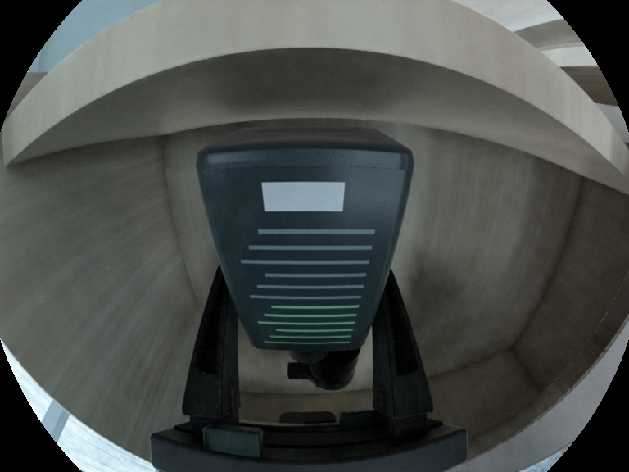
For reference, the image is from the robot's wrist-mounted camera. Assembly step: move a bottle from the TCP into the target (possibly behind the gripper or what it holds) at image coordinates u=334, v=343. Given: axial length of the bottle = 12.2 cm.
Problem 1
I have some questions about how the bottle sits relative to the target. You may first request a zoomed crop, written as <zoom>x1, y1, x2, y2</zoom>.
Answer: <zoom>210, 160, 440, 390</zoom>
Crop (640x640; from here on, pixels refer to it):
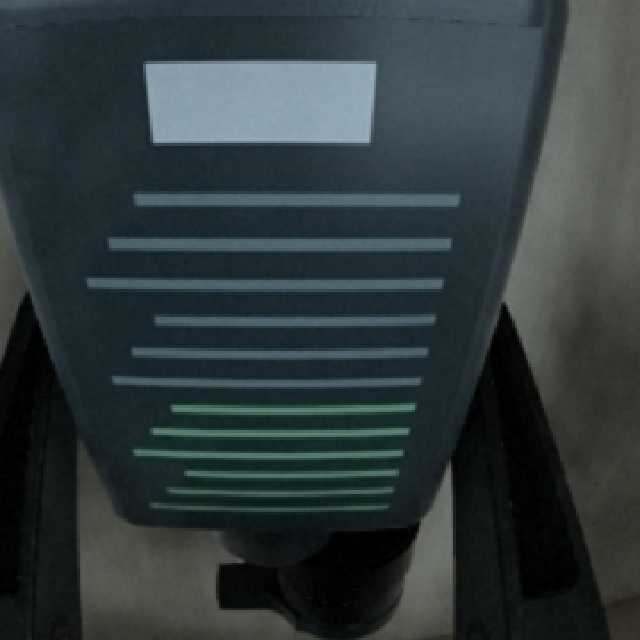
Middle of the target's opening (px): (346, 510)
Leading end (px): (273, 507)
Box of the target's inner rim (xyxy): [280, 464, 412, 563]
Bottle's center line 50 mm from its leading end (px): (269, 367)
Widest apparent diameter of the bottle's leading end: 133 px
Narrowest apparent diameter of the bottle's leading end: 112 px
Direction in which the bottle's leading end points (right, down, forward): [-0.01, 0.82, 0.57]
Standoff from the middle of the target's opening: 5 mm
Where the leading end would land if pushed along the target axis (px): (273, 521)
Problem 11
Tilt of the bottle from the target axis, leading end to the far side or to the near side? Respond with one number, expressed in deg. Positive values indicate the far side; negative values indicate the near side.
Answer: 10
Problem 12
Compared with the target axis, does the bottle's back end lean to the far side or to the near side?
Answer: Near side
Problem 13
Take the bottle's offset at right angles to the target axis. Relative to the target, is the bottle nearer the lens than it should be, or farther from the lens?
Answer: Nearer
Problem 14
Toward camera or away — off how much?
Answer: 3 mm toward the camera.
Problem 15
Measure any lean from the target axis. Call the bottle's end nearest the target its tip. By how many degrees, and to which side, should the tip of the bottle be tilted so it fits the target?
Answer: 2° to the right
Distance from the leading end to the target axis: 18 mm
